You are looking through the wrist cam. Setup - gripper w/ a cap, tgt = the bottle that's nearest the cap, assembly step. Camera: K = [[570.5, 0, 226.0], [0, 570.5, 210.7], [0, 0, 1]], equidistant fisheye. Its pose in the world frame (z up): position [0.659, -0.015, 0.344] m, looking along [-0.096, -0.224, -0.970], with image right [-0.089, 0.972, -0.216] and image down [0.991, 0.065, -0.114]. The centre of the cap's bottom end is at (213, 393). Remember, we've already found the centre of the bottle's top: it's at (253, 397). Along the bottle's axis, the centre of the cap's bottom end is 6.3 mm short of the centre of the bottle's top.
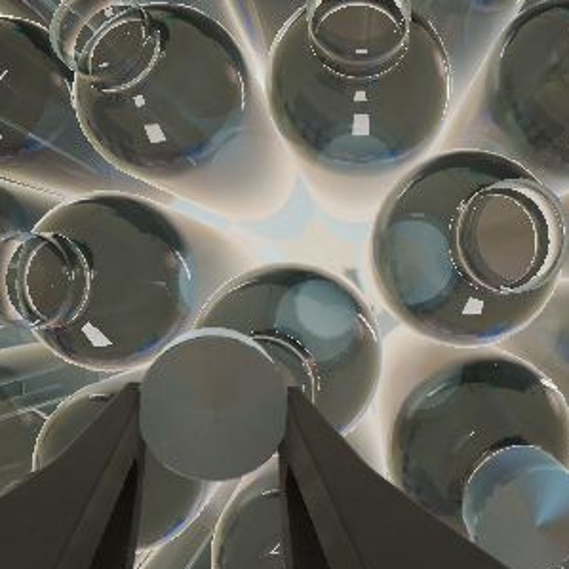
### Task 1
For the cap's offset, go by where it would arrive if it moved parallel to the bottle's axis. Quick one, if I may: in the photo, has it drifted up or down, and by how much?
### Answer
Up, 2.0 mm
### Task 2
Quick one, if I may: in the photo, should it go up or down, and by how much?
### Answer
Down, 2.0 mm
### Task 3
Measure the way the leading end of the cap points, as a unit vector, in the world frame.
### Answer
[0.02, -0.23, -0.97]
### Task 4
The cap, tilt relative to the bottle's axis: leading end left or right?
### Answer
Left
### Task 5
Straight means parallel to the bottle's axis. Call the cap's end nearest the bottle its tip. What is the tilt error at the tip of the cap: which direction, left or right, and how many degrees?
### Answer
Left, 13°
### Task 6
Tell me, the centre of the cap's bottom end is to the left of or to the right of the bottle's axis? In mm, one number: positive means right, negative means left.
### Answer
-7.3
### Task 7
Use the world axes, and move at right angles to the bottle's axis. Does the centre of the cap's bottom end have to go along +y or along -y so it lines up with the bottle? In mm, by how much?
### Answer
+y, 7.5 mm
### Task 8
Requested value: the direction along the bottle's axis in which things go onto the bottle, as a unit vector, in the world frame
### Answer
[0.00, 0.00, -1.00]
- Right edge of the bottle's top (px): (310, 399)
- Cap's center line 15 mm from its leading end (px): (213, 409)
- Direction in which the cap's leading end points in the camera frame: [-0.02, 0.12, 0.99]
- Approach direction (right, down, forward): [0.22, 0.11, 0.97]
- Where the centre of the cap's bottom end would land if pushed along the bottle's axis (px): (220, 387)
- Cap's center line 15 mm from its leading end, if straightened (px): (193, 408)
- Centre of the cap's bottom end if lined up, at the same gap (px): (248, 403)
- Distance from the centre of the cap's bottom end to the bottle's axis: 7.6 mm
